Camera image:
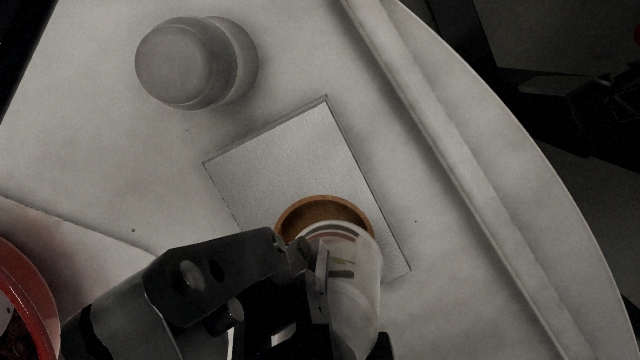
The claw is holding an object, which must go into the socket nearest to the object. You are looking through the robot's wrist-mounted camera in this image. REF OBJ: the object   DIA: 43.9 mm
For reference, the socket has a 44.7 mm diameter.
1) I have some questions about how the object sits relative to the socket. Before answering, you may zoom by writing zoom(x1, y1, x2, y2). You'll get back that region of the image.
zoom(250, 130, 440, 320)
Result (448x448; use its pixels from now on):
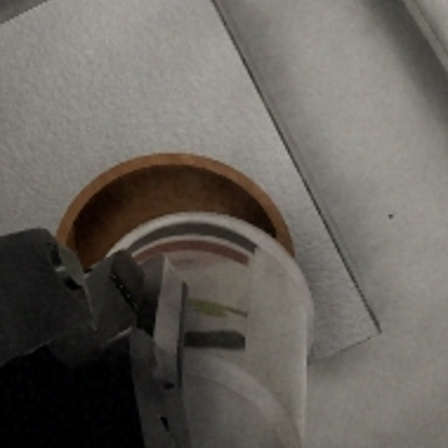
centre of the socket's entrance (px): [172, 270]
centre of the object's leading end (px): [200, 314]
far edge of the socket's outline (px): [170, 370]
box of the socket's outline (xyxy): [62, 164, 283, 370]
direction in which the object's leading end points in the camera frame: [0.11, -0.29, 0.95]
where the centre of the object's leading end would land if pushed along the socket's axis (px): [200, 295]
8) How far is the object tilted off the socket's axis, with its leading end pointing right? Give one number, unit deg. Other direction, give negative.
4.5
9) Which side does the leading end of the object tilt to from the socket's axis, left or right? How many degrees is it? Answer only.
right, 4.5°
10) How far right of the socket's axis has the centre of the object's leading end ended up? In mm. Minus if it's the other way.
5.8
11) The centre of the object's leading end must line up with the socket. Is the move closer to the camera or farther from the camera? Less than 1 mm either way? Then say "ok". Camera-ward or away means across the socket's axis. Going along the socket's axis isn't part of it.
closer
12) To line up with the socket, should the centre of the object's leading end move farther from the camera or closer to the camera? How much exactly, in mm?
closer, 5.3 mm
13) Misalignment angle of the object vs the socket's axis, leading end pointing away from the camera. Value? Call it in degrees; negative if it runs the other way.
-2.7
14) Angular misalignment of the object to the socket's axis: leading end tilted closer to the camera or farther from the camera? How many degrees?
closer, 2.7°
